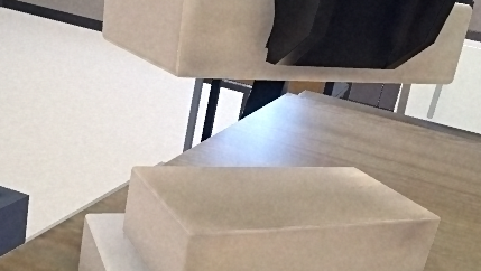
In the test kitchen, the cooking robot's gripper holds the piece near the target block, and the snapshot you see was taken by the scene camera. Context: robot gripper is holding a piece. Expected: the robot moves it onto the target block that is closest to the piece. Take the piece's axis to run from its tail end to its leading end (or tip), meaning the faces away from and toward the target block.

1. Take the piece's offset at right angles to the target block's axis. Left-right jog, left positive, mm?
-7 mm
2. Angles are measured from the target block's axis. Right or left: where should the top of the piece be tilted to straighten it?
right
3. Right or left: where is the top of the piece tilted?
left
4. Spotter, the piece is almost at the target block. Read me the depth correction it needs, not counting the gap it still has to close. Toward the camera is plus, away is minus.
-4 mm
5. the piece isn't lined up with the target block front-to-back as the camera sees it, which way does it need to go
back, away from the camera
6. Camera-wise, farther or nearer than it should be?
Nearer
